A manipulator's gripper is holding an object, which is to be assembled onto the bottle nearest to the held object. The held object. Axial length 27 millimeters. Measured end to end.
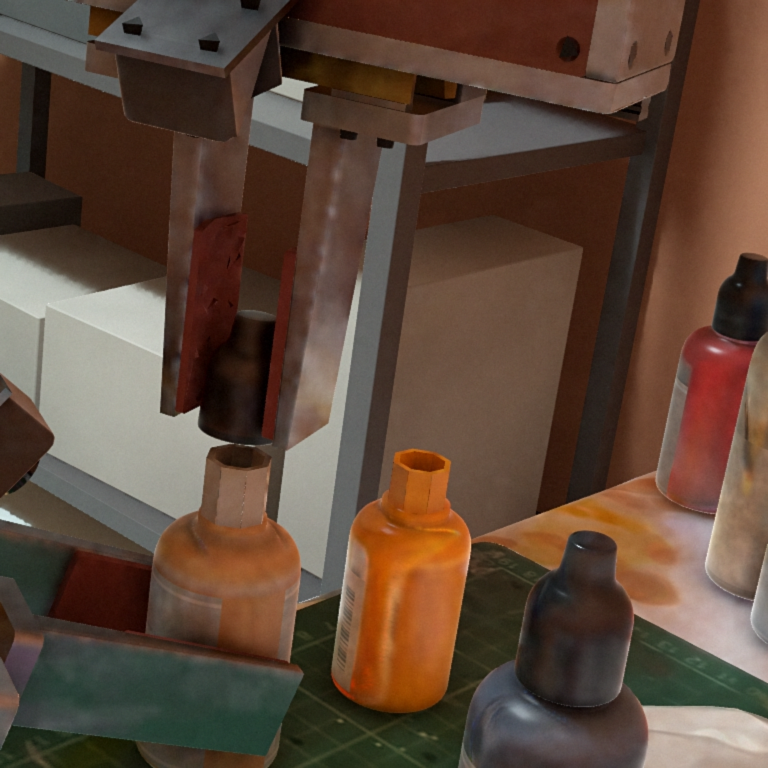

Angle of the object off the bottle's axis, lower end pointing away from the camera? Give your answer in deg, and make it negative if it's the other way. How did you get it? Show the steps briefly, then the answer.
If it were straight, the object would be seen about 67° from end-on
It's seen about 72° from end-on
Its top leans 72 - 67 = 5° further from the camera, so its lower end points nearer to the camera
=> -5
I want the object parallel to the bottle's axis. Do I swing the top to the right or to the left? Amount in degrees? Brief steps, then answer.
Lower end at (240, 431)
20 mm back along its center line: (253, 346)
If it were straight, that would be at (249, 348)
The difference has a component of 3.7 px to the right
At about 4.54 px/mm, that's 3.7 / 4.54 = 0.8 mm
Its top leans asin(0.8 / 20) = 2° that way, so its lower end points to the left
=> Left, 2°
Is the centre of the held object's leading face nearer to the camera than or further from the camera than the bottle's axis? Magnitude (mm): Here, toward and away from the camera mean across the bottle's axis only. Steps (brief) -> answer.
Lower end at (240, 431), bottle at (239, 456)
Gap along the axis ≈ 4.9 mm
Pushed straight on, it lands at (237, 451)
Its miss has a component of 5.7 px further from the camera
Scale that way ≈ 1.82 px/mm
Offset = 5.7 / 1.82 = 3.1 mm
=> Further, 3.1 mm
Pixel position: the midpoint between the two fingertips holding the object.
(245, 413)
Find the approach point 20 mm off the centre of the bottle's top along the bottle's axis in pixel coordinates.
(248, 374)
